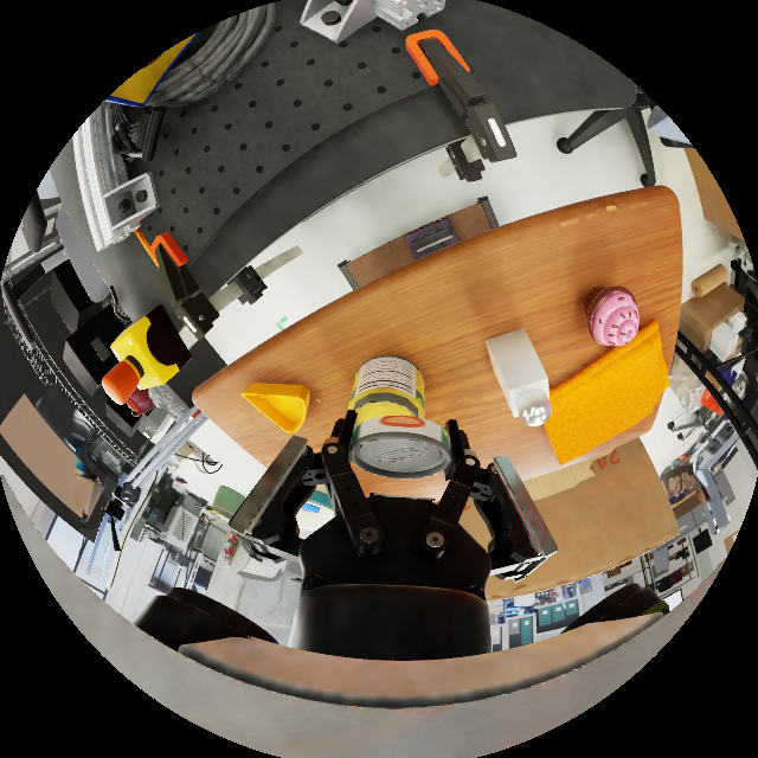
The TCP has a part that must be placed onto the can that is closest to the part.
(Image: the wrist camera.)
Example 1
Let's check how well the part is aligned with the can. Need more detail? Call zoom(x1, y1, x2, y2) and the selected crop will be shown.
zoom(280, 310, 510, 540)
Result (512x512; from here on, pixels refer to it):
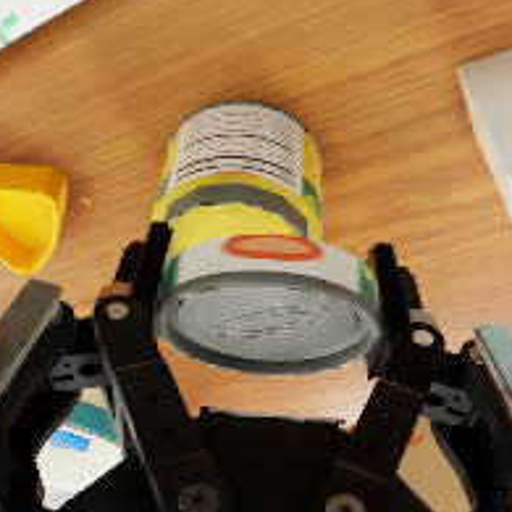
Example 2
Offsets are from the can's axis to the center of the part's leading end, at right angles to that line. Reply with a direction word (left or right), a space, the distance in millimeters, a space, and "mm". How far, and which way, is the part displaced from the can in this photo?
right 12.7 mm
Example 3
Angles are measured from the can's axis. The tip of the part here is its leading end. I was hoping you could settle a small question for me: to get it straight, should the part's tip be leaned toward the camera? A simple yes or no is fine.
No
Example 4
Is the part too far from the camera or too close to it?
Too close to the camera, by 22.2 mm.
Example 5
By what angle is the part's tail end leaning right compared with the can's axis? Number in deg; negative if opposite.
0
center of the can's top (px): (233, 256)
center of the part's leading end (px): (269, 293)
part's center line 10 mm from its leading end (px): (267, 324)
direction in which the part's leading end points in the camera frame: [0.11, -0.75, 0.65]
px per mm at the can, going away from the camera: 1.8
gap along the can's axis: 31.6 mm
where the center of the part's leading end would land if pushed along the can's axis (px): (274, 215)
